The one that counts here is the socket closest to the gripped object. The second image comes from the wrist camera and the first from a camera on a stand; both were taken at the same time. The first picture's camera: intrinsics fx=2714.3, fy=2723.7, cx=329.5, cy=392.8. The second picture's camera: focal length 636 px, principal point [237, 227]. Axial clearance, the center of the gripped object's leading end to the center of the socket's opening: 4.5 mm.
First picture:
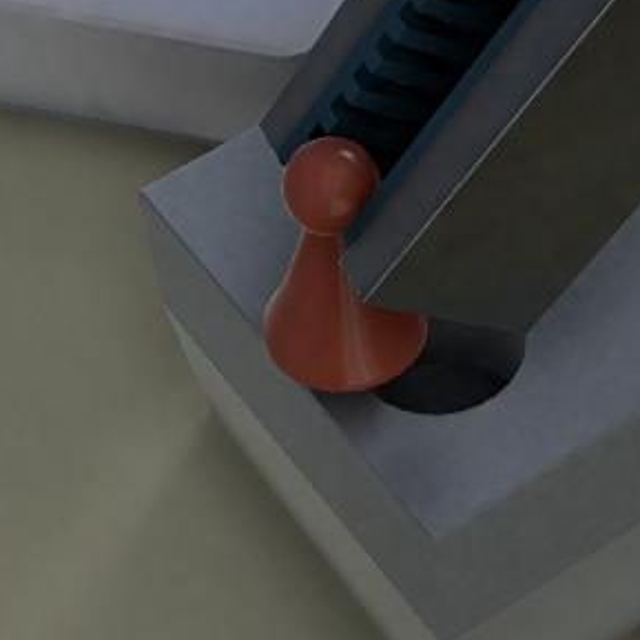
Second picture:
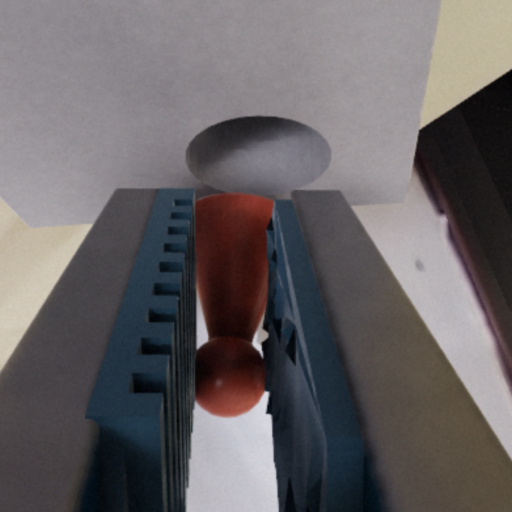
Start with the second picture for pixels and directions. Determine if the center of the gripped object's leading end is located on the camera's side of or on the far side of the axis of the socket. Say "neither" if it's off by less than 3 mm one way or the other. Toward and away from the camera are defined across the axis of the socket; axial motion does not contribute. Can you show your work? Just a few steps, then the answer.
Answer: The second picture: leading end at [239, 223], socket at [258, 159]
The first picture: leading end at [346, 334], socket at [437, 342]
Let g be the gap along the axis, d the offset away from the second picture's camera, and s the offset to the right in the second picture
s ≈ -2.5 mm
In the second picture it looks 8.7 mm out along the axis: 0.84 g + 0.54 d + 0.01 s = 8.7
In the first picture it looks -9.4 mm across the axis (right is positive): -0.92 d + 0.38 s = -9.4
Solving: g = 4.5 mm, d = 9.2 mm
Answer: far side
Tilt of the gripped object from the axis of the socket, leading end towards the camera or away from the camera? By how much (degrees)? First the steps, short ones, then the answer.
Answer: Leading end at [239, 223]
20 mm back along its center line: [228, 364]
If it were straight, that would be at [239, 367]
The difference has a component of 2.3 px towards the camera
At about 2.07 px/mm, that's 2.3 / 2.07 = 1.1 mm
Its rear end leans asin(1.1 / 20) = 3° that way, so its leading end points away from the camera
Answer: away, 3°
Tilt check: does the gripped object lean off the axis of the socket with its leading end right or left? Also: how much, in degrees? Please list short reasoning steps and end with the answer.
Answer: Leading end at [239, 223]
20 mm back along its center line: [228, 364]
If it were straight, that would be at [239, 367]
The difference has a component of 11.1 px left
At about 8.1 px/mm, that's 11.1 / 8.1 = 1.4 mm
Its rear end leans asin(1.4 / 20) = 4° that way, so its leading end points right
Answer: right, 4°
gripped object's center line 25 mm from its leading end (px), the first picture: [328, 160]
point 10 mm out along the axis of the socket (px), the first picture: [431, 283]
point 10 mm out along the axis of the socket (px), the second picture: [259, 229]
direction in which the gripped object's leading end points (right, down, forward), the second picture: [0.07, -0.87, 0.49]
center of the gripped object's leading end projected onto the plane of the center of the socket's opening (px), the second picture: [239, 195]
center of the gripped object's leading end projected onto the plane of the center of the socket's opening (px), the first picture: [349, 360]
